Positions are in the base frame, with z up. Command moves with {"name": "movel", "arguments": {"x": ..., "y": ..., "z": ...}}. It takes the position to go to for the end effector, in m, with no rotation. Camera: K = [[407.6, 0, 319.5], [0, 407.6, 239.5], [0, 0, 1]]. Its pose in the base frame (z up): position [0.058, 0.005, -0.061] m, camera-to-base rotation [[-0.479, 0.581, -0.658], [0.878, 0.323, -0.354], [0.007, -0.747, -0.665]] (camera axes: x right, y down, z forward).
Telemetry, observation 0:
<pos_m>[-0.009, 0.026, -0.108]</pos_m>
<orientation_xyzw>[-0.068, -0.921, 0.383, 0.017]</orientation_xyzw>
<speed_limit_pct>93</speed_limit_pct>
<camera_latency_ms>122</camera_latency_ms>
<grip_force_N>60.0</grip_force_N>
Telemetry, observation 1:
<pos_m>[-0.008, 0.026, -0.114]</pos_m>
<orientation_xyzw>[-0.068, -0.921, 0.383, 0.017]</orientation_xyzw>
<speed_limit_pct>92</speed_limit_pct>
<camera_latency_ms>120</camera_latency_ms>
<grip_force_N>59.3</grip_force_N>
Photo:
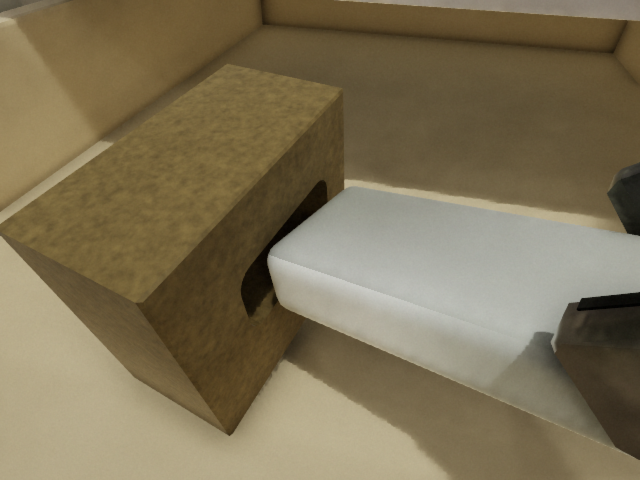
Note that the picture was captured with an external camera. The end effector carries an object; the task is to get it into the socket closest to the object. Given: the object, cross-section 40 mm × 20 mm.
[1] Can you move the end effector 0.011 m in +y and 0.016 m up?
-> {"name": "movel", "arguments": {"x": -0.008, "y": 0.037, "z": -0.098}}
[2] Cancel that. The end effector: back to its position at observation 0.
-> {"name": "movel", "arguments": {"x": -0.009, "y": 0.026, "z": -0.108}}
